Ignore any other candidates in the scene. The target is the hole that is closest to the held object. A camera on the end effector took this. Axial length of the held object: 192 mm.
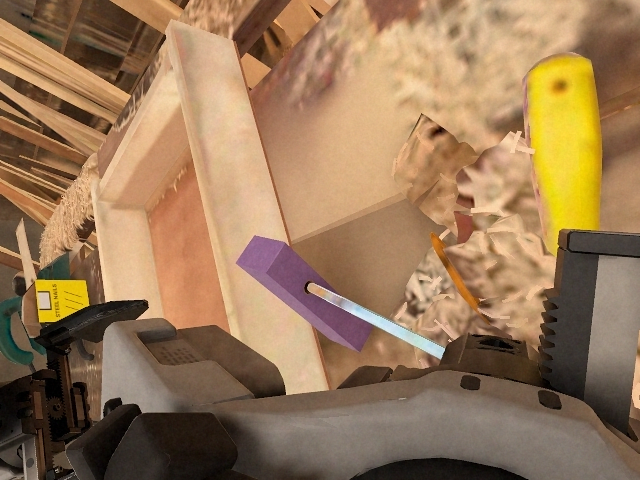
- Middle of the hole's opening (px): (309, 287)
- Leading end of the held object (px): (310, 286)
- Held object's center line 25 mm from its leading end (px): (325, 294)
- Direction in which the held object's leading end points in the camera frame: [-0.41, -0.09, 0.91]
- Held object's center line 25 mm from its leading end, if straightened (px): (335, 295)
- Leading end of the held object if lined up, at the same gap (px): (310, 287)
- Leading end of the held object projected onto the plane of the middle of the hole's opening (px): (309, 286)

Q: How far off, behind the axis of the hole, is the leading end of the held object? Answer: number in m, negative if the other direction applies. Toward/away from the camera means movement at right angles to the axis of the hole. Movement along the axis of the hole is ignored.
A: 0.0002

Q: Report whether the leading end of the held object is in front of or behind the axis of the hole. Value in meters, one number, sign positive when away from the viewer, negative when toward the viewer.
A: 0.0002

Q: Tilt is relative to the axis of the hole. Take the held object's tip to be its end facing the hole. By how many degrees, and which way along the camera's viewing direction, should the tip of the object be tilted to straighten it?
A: 18° toward the camera
